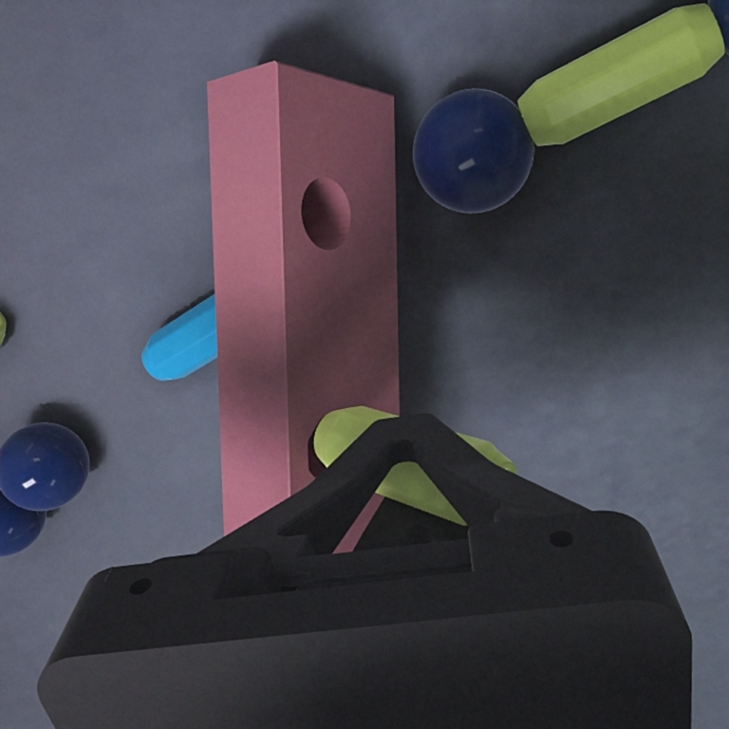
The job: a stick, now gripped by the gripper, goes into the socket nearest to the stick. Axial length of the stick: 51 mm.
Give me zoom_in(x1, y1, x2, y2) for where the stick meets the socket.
zoom_in(210, 330, 420, 540)
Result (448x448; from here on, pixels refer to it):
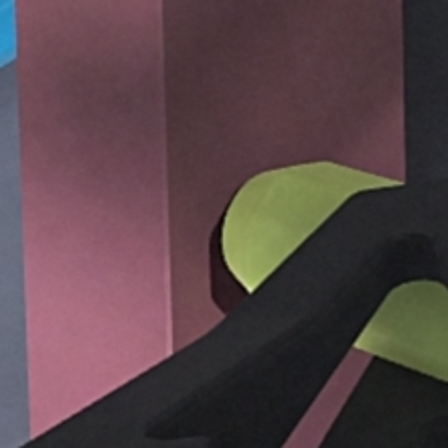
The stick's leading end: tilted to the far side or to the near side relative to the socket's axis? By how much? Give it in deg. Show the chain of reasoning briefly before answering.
If it were straight, the stick would be seen about 47° from end-on
It's seen about 49° from end-on
Its back end leans 49 - 47 = 2° to the far side, so its leading end points to the near side
Answer: 2° to the near side
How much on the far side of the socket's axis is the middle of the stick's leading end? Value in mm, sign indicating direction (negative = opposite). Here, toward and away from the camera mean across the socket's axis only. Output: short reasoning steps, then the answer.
Leading end at (260, 225), socket at (262, 255)
Gap along the axis ≈ 5.4 mm
Pushed straight in, it lands at (228, 221)
Its miss has a component of 38.2 px to the near side
Scale that way ≈ 5.47 px/mm
Offset = 38.2 / 5.47 = 7.0 mm
Answer: -7.0
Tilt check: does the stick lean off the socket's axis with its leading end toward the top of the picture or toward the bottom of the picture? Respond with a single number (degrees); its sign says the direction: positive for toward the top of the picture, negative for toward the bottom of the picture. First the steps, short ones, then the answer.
Leading end at (260, 225)
10 mm back along its center line: (322, 245)
If it were straight, that would be at (322, 234)
The difference has a component of 11.4 px toward the bottom of the picture
At about 8.55 px/mm, that's 11.4 / 8.55 = 1.3 mm
Its back end leans asin(1.3 / 10) = 7° that way, so its leading end points toward the top of the picture
Answer: 7
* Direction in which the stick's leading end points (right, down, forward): [-0.75, -0.18, 0.64]
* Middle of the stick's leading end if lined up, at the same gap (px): (294, 260)
